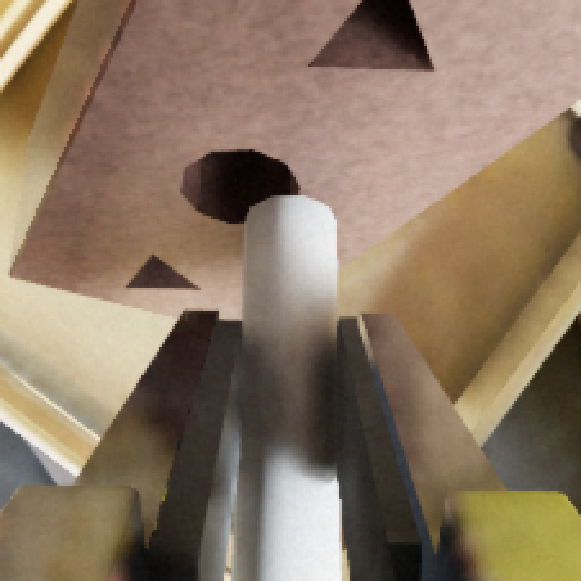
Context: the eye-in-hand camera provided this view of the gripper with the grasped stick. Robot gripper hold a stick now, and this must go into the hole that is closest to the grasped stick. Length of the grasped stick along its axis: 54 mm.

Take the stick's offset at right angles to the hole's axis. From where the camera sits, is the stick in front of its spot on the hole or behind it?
behind

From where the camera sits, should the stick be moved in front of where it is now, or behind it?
in front

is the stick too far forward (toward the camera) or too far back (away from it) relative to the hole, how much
too far back, 6 mm

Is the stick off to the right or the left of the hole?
It's off to the right.

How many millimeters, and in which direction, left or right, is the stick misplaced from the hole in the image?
7 mm, right
